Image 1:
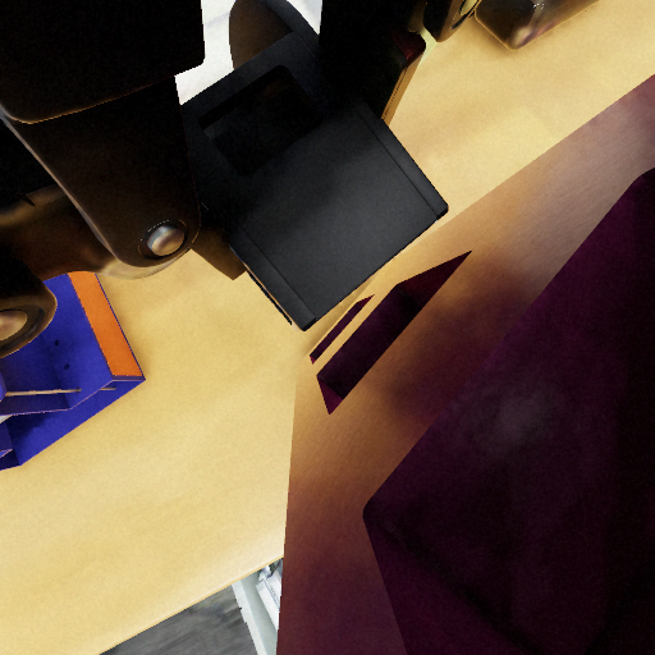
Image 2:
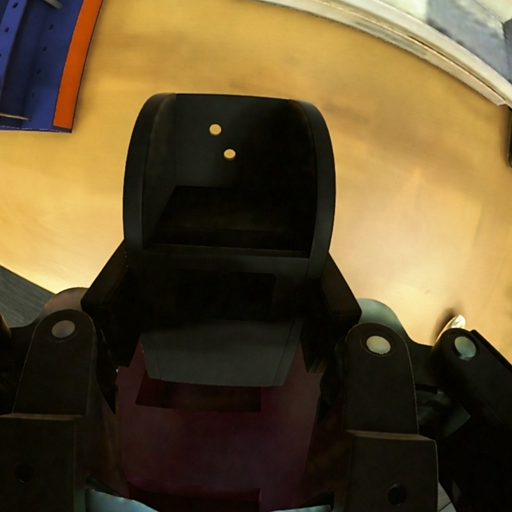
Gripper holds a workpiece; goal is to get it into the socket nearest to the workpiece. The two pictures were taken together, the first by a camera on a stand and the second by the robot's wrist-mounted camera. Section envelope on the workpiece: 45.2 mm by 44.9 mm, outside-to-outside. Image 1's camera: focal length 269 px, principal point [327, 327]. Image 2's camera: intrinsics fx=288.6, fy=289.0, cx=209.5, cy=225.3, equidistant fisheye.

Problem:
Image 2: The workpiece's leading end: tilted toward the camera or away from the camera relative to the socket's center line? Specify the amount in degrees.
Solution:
away, 2°
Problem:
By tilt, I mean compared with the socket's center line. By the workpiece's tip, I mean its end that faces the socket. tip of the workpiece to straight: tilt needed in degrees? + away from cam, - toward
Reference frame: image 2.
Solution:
-2°
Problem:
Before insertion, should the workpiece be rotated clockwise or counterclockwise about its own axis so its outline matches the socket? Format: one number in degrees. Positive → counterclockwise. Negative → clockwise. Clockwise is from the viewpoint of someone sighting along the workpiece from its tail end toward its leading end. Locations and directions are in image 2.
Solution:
-2
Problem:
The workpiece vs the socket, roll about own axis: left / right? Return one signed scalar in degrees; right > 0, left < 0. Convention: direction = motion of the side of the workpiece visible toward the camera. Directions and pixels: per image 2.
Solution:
2
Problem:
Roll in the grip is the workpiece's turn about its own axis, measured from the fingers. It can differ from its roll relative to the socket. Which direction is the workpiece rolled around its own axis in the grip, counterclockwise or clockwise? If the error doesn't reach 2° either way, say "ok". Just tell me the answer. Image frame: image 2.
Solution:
ok
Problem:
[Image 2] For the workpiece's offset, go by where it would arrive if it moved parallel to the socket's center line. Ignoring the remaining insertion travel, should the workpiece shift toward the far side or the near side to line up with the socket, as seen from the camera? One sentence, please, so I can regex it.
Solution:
It should shift toward the near side.
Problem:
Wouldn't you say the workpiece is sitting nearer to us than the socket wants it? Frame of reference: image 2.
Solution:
No
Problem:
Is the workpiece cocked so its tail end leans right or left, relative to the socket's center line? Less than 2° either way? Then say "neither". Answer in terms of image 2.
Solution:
right
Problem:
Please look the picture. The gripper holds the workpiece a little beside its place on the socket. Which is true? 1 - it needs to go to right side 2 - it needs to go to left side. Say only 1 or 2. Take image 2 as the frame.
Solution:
2
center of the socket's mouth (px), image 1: [373, 329]
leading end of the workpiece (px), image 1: [356, 286]
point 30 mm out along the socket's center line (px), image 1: [296, 258]
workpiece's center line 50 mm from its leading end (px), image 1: [248, 153]
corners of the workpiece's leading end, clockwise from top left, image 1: [297, 334], [385, 261], [453, 208], [303, 333]
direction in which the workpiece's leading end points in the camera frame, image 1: [0.64, 0.77, 0.06]
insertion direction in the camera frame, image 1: [0.74, 0.67, 0.07]
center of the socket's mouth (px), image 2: [203, 360]
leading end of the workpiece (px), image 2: [218, 335]
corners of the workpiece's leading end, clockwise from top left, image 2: [170, 293], [271, 298], [283, 387], [148, 379]
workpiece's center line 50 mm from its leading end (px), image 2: [227, 215]
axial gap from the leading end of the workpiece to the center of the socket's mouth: 12 mm
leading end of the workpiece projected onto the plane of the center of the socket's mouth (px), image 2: [221, 354]
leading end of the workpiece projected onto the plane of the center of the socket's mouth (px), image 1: [385, 312]
